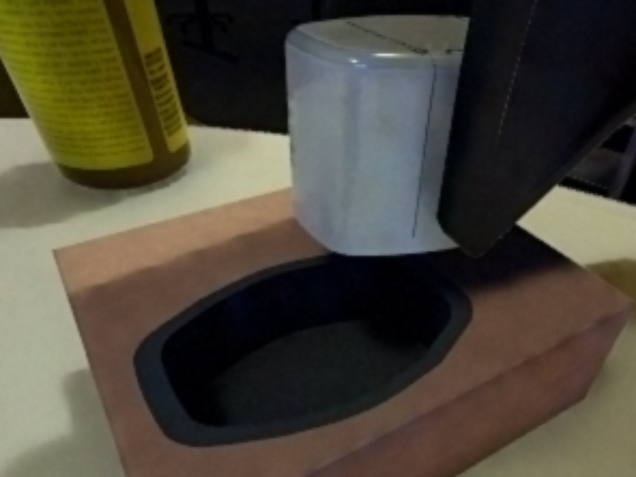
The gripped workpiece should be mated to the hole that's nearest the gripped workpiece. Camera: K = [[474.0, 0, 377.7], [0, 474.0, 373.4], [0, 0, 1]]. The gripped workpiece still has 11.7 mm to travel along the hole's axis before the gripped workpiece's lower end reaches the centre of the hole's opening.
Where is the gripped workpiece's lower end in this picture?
[416, 206]
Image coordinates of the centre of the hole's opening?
[314, 327]
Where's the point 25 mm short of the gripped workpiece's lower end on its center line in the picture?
[438, 46]
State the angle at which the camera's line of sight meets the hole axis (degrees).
48°
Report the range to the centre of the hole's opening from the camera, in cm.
8.4 cm
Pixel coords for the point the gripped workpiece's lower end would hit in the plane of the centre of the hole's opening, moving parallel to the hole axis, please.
[411, 259]
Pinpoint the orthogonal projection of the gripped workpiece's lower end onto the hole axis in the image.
[308, 272]
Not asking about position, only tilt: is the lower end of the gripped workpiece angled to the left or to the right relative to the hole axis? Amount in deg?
Left, 3°
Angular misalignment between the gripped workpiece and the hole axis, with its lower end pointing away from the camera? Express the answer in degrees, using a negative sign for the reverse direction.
-3
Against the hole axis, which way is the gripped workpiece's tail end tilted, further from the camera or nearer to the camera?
Further
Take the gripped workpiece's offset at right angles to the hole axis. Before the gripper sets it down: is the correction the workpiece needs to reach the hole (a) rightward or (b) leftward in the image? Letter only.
b
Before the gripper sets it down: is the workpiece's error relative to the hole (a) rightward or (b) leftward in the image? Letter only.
a
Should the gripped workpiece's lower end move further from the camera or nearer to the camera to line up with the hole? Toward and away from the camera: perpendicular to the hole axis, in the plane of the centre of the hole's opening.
Nearer
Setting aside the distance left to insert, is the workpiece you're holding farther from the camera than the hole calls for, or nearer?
Farther
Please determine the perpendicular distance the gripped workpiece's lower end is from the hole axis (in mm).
28 mm
